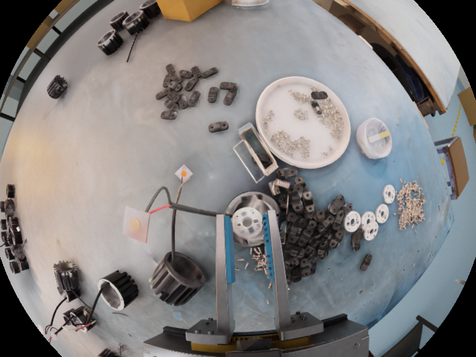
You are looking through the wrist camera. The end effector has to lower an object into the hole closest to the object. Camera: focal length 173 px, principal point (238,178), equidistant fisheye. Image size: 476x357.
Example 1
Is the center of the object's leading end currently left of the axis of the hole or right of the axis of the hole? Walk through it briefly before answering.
Leading end at (247,222), hole at (252,220)
Gap along the axis ≈ 10.9 mm
Pushed straight in, it lands at (247,220)
Its miss has a component of 5.6 px left
Scale that way ≈ 1.16 px/mm
Offset = 5.6 / 1.16 = 4.8 mm
Final answer: left
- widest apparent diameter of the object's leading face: 32 px
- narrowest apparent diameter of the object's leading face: 30 px
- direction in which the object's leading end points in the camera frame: [0.05, -0.02, 1.00]
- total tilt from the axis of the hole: 7 deg
